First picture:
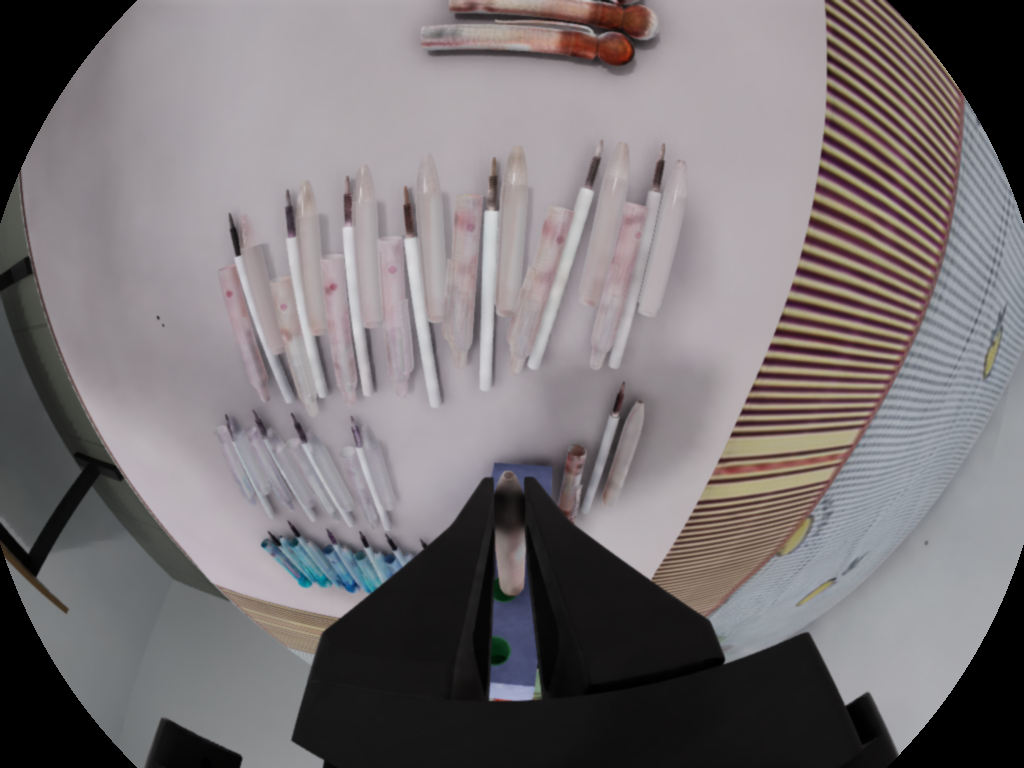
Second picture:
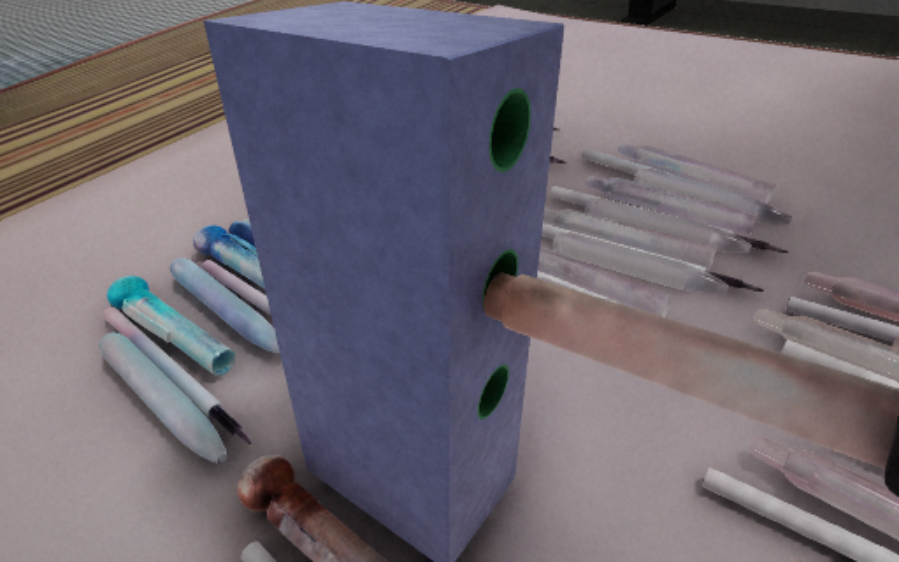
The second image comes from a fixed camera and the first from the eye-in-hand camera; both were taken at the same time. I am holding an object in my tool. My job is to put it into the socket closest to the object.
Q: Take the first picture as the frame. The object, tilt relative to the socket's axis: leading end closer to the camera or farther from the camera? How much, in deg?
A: 4° farther
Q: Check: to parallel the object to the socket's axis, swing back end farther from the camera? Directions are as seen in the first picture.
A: Yes
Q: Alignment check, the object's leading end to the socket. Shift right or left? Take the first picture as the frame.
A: Left
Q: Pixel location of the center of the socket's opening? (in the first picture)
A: [504, 589]
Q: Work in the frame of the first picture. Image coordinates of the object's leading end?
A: [512, 587]
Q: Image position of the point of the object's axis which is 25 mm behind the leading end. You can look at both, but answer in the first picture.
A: [511, 566]
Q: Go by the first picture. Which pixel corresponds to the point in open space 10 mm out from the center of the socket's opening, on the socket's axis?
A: [503, 579]
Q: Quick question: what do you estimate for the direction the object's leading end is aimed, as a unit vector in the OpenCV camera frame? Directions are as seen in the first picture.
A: [0.01, 0.79, 0.61]
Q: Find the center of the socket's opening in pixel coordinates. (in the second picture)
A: [501, 282]
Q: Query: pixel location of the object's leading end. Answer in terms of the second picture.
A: [496, 295]
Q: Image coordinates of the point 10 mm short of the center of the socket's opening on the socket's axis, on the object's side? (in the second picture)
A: [545, 299]
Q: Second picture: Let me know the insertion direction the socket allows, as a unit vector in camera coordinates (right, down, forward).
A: [-0.81, -0.32, 0.48]
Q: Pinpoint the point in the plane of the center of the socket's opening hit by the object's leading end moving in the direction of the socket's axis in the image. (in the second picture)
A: [491, 293]
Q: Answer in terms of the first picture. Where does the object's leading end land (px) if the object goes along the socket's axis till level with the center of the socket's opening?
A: [512, 588]
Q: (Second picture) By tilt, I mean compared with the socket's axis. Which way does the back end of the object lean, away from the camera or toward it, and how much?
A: Toward the camera, 3 degrees.
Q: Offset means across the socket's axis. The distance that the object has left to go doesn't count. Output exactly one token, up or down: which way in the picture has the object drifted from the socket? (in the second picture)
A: down
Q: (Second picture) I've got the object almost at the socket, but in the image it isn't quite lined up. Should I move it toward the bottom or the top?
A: top
